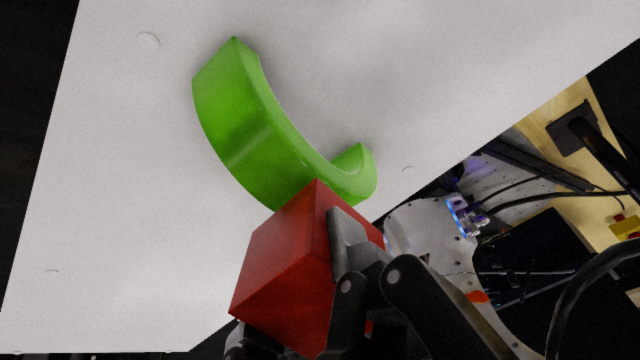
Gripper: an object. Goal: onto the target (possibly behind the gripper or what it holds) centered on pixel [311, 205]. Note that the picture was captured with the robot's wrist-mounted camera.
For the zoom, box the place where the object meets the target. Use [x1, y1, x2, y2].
[170, 110, 420, 360]
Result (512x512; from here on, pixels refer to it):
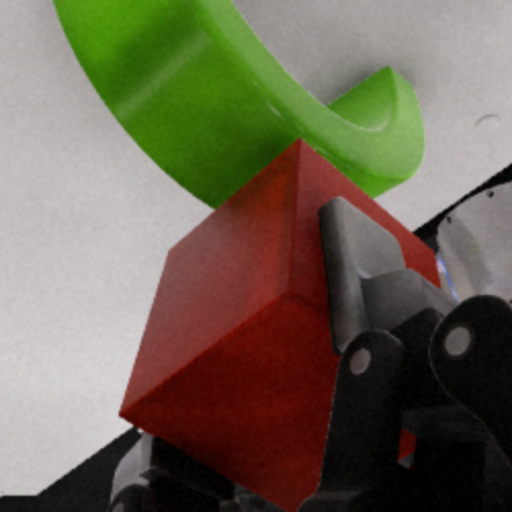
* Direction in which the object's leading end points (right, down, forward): [0.02, -0.53, 0.85]
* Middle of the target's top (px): (289, 194)
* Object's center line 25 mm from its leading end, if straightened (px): (317, 339)
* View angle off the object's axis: 41°

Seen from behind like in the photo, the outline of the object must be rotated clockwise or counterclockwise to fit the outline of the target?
clockwise

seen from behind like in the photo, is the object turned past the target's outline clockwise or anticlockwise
anticlockwise
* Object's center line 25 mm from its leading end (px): (298, 321)
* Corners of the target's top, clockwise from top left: (210, 212), (316, 143), (370, 176), (267, 237)
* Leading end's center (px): (301, 250)
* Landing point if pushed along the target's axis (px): (290, 190)

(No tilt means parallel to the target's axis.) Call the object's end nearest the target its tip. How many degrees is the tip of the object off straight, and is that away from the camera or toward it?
21°, away from the camera

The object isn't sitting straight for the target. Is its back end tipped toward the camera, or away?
Toward
